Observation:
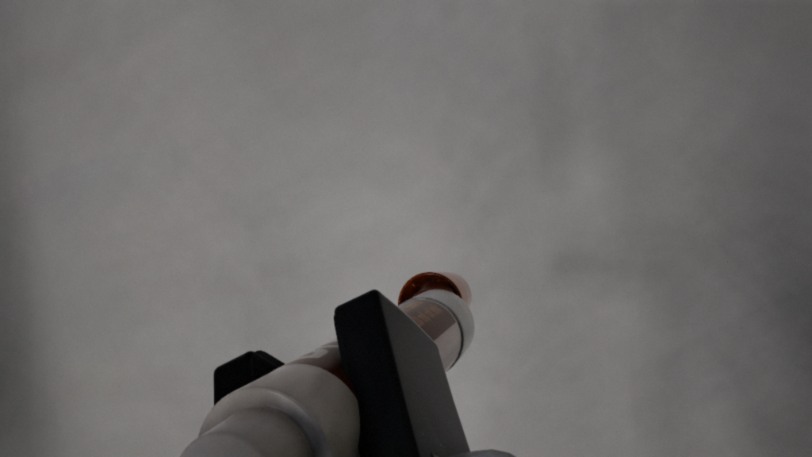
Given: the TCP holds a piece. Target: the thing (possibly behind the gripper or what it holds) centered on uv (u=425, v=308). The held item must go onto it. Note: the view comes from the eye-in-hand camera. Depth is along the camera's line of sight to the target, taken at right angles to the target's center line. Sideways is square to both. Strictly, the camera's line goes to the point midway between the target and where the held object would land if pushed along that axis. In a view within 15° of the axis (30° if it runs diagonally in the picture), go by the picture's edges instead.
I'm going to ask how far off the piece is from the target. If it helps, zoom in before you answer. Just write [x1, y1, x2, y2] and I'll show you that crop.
[360, 260, 510, 410]
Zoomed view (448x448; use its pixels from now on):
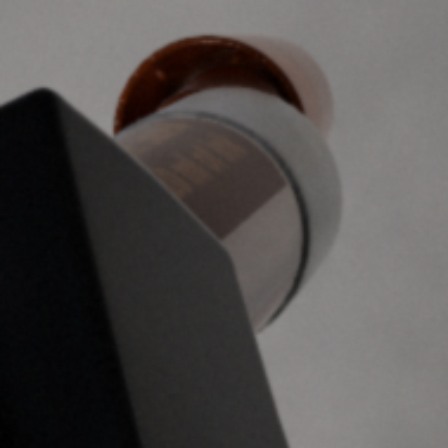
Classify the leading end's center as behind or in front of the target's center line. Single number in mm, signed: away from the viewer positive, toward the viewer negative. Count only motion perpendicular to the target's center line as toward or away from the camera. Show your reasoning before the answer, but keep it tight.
Leading end at [235, 195], target at [194, 143]
Gap along the axis ≈ 10.0 mm
Pushed straight on, it lands at [260, 178]
Its miss has a component of 38.9 px toward the viewer
Scale that way ≈ 11.11 px/mm
Offset = 38.9 / 11.11 = 3.5 mm
So: -3.5
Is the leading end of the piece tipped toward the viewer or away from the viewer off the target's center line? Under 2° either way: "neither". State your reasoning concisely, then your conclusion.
If it were straight, the piece would be seen about 15° from end-on
It's seen about 16° from end-on
Its back end leans 16 - 15 = 1° away from the viewer, so its leading end points toward the viewer
So: neither
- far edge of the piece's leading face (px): [145, 249]
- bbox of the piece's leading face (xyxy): [129, 86, 343, 305]
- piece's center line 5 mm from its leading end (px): [221, 206]
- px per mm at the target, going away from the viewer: 11.0
